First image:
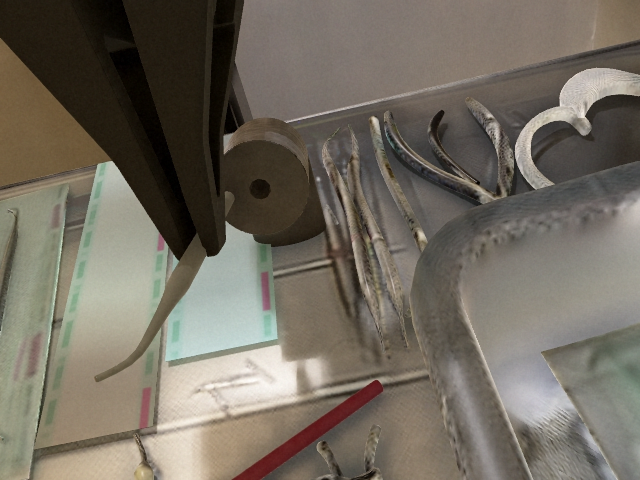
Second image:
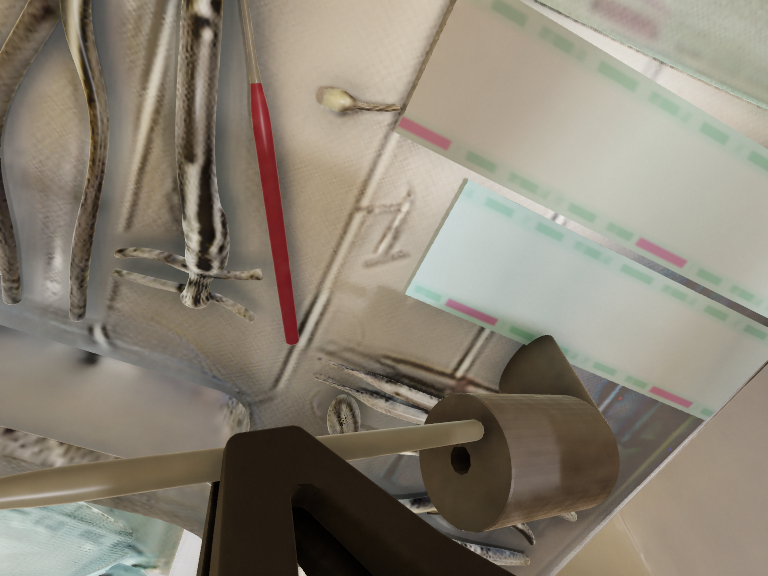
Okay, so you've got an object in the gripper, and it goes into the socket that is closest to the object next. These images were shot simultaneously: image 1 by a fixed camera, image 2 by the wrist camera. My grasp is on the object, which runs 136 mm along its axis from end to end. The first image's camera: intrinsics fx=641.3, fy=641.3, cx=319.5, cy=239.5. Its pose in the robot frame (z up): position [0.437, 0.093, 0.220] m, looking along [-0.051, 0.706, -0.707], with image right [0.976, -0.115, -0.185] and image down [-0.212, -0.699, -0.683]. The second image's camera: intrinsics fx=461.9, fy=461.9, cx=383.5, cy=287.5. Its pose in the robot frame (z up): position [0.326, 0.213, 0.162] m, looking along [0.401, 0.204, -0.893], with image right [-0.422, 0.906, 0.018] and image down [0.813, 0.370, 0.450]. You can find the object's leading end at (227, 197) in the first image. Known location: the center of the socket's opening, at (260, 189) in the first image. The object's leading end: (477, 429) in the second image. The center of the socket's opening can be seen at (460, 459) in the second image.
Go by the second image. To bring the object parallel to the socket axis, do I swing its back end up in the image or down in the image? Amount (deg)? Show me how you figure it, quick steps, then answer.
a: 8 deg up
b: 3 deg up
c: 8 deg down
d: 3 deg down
Leading end at (477, 429)
50 mm back along its center line: (311, 451)
If it were straight, that would be at (306, 436)
The difference has a component of 15.3 px down in the image
At about 5.22 px/mm, that's 15.3 / 5.22 = 2.9 mm
Its back end leans asin(2.9 / 50) = 3° that way, so its leading end points up in the image
So: b

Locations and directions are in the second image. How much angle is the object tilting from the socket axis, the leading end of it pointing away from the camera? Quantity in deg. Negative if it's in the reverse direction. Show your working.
If it were straight, the object would be seen about 44° from end-on
It's seen about 41° from end-on
Its back end leans 44 - 41 = 3° towards the camera, so its leading end points away from the camera
So: 3

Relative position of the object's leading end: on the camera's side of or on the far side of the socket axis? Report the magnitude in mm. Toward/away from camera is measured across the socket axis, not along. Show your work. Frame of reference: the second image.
The second image: leading end at (477, 429), socket at (460, 459)
The first image: leading end at (227, 197), socket at (260, 189)
Let g be the gap along the axis, d the offset away from the second image's camera, and s the offset downward in the second image
s ≈ -7.4 mm
In the second image it looks -5.5 mm out along the axis: 0.72 g + 0.7 d + 0.03 s = -5.5
In the first image it looks -10.8 mm across the axis (right is positive): 0.98 d + 0.18 s = -10.8
Solving: g = 2.1 mm, d = -9.7 mm
So: camera's side, 9.7 mm

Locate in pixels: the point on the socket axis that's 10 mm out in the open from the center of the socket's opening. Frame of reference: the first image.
(258, 196)

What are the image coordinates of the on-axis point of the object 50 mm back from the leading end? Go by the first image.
(206, 234)

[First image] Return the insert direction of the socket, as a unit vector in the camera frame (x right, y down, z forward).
[-0.03, -0.34, 0.94]

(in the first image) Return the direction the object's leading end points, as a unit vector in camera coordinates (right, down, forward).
[-0.02, -0.28, 0.96]

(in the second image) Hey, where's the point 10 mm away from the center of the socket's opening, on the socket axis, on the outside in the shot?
(433, 462)

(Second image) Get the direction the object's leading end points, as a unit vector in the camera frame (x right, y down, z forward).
[0.79, 0.10, 0.61]

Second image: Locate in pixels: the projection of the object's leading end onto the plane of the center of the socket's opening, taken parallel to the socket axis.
(482, 429)

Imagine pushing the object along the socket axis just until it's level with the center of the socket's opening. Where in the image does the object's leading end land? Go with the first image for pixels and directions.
(228, 196)
